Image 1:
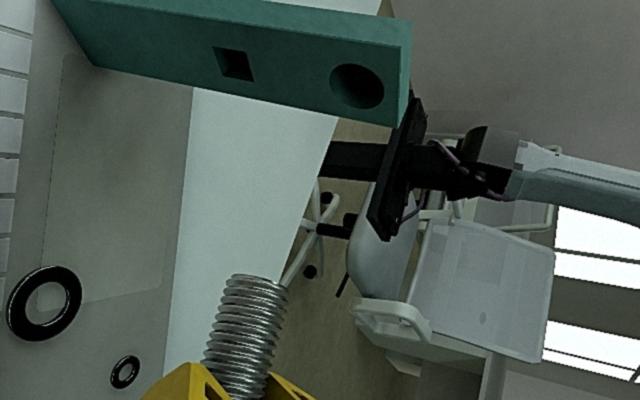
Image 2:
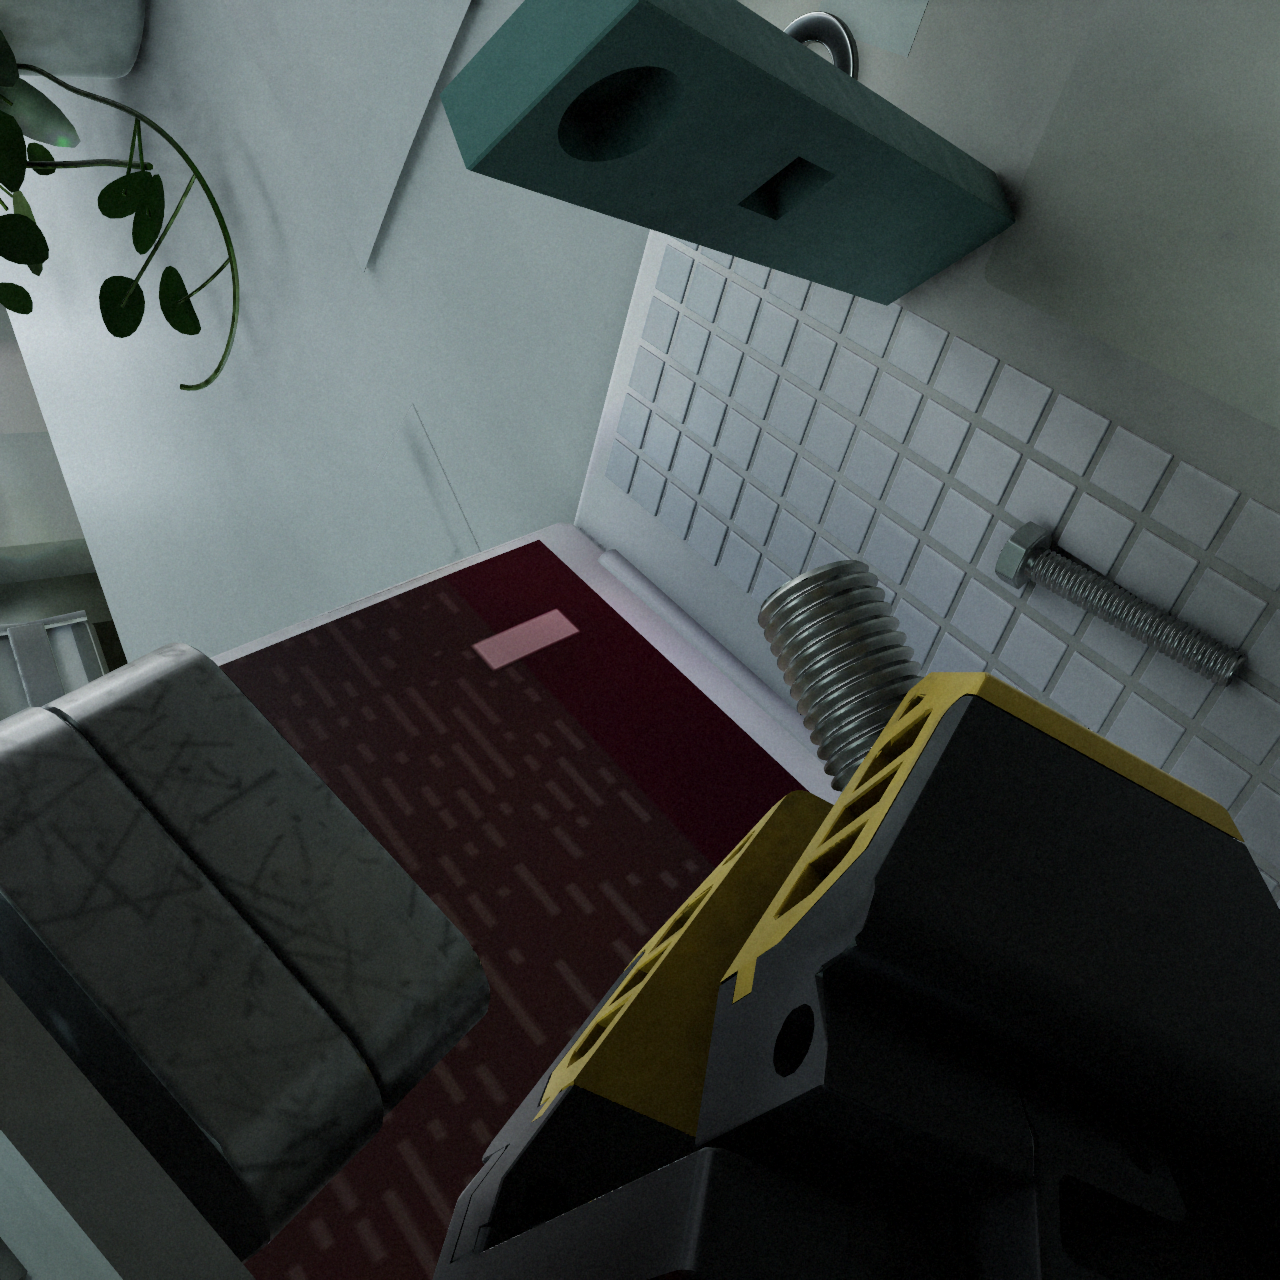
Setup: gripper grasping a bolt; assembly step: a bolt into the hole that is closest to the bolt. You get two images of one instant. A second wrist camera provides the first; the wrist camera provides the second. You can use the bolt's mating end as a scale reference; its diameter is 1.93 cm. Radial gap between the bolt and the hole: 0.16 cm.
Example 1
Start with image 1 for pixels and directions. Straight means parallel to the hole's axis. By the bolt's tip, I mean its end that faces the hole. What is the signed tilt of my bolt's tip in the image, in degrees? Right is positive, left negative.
-9.6°
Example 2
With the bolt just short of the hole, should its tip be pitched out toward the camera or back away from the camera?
Back away from the camera
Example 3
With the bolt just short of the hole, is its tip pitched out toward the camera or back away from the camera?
Out toward the camera
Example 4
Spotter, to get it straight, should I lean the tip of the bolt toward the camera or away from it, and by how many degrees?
Away from the camera, 4.6°
